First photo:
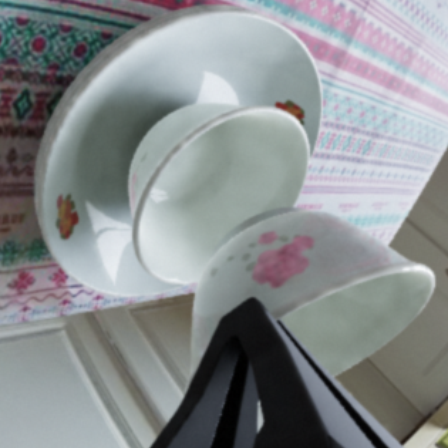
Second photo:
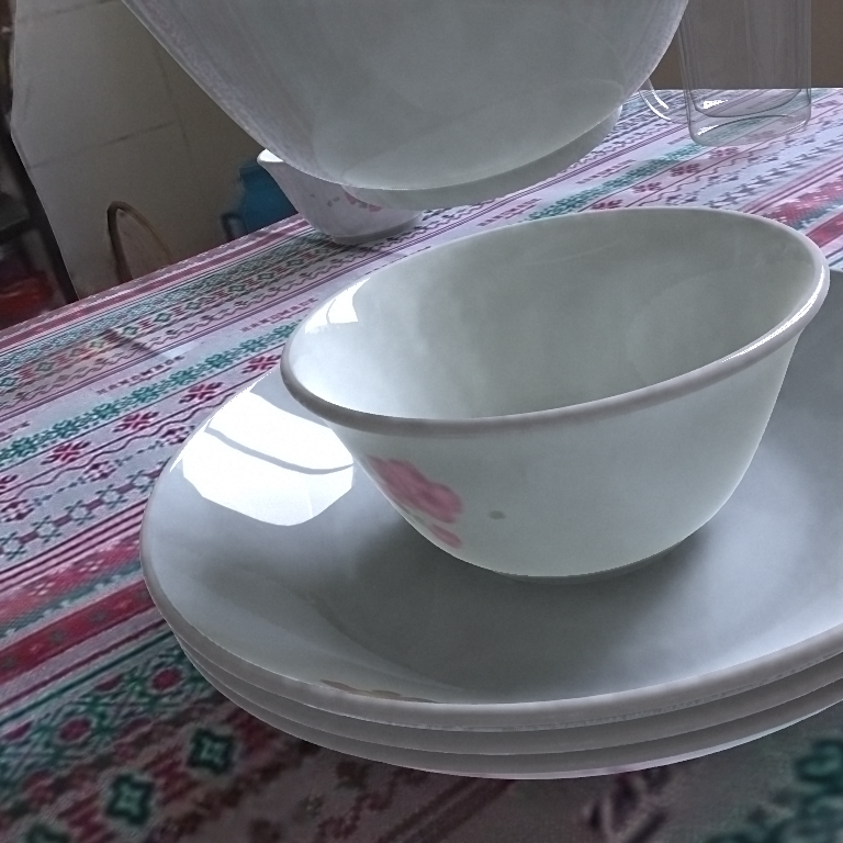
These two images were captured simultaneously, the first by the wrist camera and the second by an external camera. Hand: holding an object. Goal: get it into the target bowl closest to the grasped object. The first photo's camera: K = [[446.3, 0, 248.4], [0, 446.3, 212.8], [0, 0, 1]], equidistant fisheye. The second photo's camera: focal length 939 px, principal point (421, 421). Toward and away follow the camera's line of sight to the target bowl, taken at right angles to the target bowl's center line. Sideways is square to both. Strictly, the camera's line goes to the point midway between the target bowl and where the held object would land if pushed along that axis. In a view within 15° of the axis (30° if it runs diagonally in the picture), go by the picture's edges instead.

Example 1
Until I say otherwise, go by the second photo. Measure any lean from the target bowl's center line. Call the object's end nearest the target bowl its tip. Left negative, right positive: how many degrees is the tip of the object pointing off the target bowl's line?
2°

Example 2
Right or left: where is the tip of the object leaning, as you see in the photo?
right

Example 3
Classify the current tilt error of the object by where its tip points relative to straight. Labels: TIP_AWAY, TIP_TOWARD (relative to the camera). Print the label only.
TIP_AWAY

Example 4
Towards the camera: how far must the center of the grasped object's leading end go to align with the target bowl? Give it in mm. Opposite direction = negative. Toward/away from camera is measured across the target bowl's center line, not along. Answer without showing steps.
-4
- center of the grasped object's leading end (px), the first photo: (265, 248)
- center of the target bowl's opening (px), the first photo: (231, 204)
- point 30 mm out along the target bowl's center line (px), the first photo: (267, 240)
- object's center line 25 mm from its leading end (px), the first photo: (288, 293)
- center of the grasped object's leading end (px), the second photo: (474, 127)
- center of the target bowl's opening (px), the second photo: (540, 294)
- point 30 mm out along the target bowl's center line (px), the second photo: (512, 147)
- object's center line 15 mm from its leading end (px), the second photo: (454, 48)
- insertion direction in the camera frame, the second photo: [0.23, 0.87, 0.44]
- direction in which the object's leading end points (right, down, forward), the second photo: [0.26, 0.71, 0.66]
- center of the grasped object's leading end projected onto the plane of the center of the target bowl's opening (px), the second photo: (511, 307)
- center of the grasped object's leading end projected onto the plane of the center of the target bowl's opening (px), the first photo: (221, 203)
